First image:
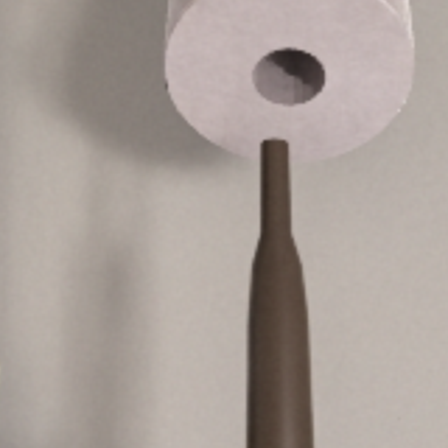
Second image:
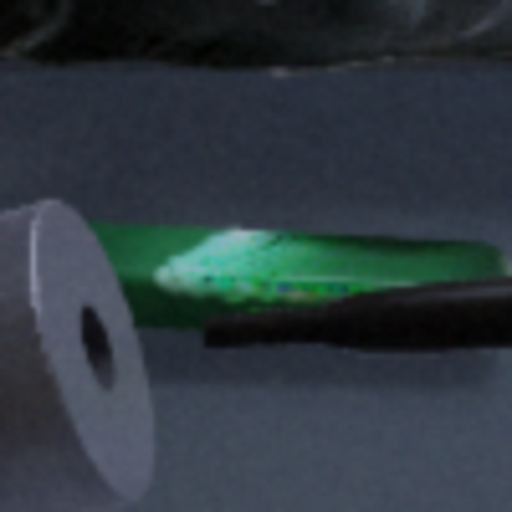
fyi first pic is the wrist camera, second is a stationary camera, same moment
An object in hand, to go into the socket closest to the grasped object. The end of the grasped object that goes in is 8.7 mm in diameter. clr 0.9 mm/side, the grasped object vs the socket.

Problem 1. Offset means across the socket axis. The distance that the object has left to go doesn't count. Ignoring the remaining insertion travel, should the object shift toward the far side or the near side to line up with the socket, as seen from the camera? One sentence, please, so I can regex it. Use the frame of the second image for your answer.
It should shift toward the far side.
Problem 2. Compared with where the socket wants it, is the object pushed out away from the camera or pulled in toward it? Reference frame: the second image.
Pulled in
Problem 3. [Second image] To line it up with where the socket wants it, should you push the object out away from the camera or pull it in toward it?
Push out
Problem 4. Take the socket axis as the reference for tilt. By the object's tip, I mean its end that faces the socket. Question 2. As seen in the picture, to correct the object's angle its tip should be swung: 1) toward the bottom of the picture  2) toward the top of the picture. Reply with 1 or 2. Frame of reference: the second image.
1
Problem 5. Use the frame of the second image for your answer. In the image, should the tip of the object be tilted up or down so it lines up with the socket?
down
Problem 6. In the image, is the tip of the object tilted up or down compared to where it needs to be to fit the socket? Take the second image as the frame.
up
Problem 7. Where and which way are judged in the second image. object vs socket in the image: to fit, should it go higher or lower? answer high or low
high
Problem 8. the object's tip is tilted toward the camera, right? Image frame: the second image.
yes
